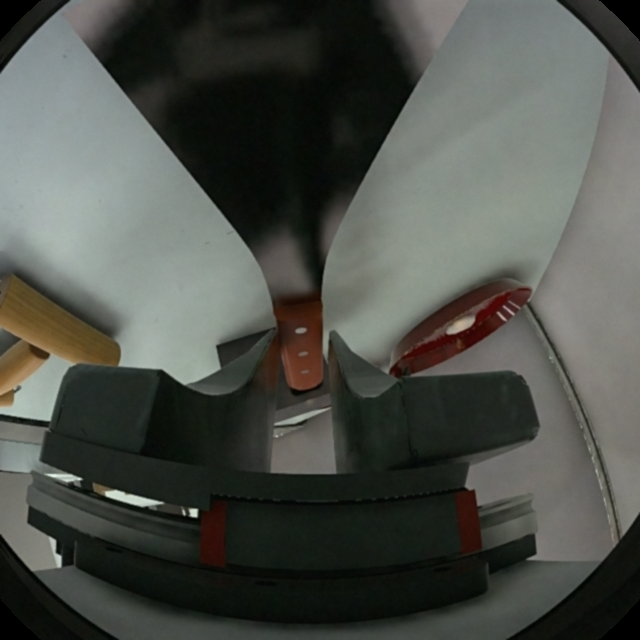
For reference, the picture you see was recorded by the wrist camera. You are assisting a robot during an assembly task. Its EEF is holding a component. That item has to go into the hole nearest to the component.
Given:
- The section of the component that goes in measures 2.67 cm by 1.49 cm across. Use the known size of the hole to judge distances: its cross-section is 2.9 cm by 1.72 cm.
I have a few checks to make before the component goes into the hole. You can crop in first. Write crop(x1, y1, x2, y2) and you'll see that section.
crop(250, 310, 350, 410)
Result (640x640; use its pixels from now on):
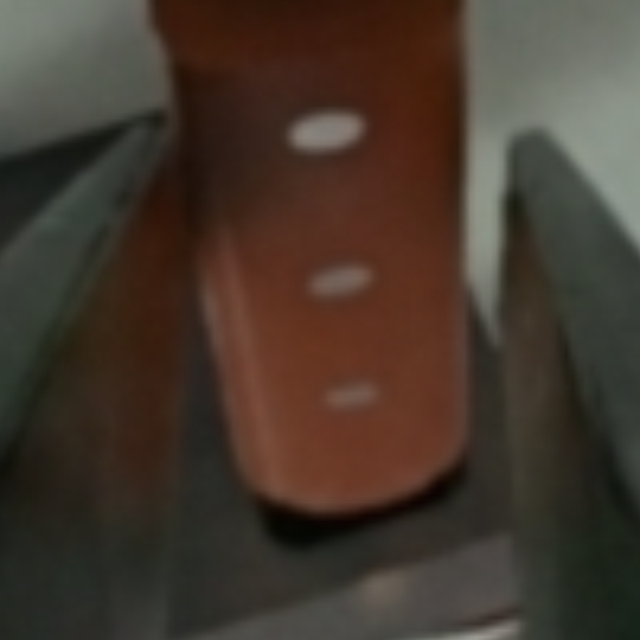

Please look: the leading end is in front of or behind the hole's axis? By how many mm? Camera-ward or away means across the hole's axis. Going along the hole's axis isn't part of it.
in front, 3.6 mm

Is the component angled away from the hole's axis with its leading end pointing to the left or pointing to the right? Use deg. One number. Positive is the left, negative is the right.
0

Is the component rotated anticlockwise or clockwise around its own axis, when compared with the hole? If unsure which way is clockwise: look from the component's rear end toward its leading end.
clockwise

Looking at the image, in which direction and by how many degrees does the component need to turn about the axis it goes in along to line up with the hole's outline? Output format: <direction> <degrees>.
counterclockwise 9
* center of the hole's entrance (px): (355, 466)
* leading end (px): (351, 449)
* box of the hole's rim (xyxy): [242, 386, 467, 549]
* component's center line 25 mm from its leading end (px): (344, 383)
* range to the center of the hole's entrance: 25.1 cm
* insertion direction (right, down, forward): [-0.02, 0.47, 0.88]
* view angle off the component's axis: 17 deg
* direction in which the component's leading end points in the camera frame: [-0.02, 0.48, 0.88]

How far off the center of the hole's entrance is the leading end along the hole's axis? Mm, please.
Can't tell exactly at this size: about 3 to 29 mm. A closer look would help.
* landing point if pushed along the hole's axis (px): (355, 493)
